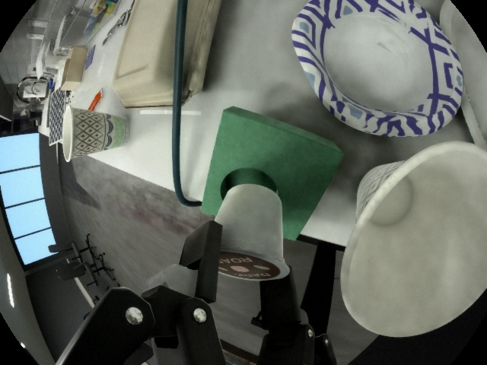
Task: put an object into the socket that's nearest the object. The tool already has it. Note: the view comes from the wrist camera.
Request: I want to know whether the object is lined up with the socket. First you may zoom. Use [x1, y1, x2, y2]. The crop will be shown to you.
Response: [180, 140, 340, 300]
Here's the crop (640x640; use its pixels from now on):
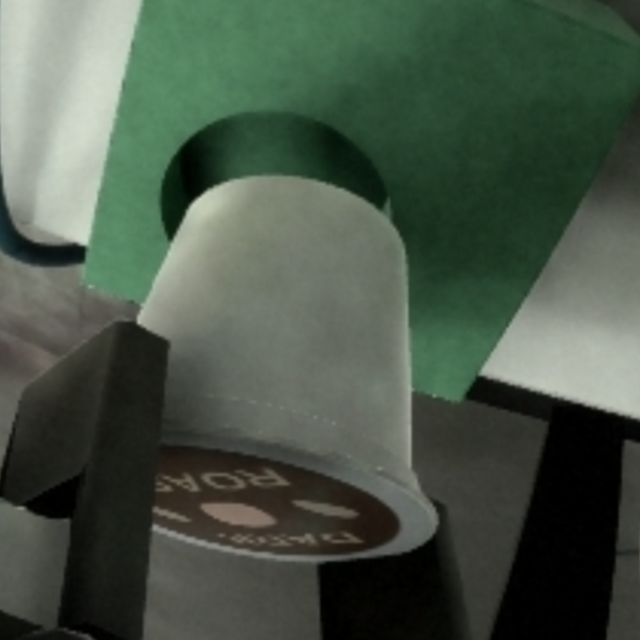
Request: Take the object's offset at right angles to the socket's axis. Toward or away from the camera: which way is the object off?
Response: Toward the camera
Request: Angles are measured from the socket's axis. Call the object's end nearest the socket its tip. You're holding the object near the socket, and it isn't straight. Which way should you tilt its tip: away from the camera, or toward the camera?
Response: away
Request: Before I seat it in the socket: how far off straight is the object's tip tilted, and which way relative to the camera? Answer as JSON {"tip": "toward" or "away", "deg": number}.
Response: {"tip": "toward", "deg": 18.7}
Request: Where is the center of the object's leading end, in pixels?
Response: x=292, y=251
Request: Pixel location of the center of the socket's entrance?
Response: x=273, y=217
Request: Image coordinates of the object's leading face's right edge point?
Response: x=403, y=274
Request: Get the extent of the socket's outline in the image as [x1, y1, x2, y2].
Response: [160, 110, 390, 308]
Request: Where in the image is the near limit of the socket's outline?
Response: x=295, y=112
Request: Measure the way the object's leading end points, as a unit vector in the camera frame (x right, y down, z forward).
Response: [0.18, -0.71, 0.68]
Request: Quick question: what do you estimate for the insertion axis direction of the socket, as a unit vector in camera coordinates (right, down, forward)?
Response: [0.15, -0.46, 0.88]
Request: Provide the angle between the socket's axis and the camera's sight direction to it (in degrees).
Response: 32.0 degrees
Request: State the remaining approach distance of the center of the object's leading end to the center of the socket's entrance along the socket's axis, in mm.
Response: 15.5 mm
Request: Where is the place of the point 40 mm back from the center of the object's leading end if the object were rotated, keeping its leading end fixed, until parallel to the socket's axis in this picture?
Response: x=256, y=431
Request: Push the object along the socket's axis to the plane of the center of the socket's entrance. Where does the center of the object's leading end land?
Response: x=301, y=204
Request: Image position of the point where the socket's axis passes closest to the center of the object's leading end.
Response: x=261, y=265
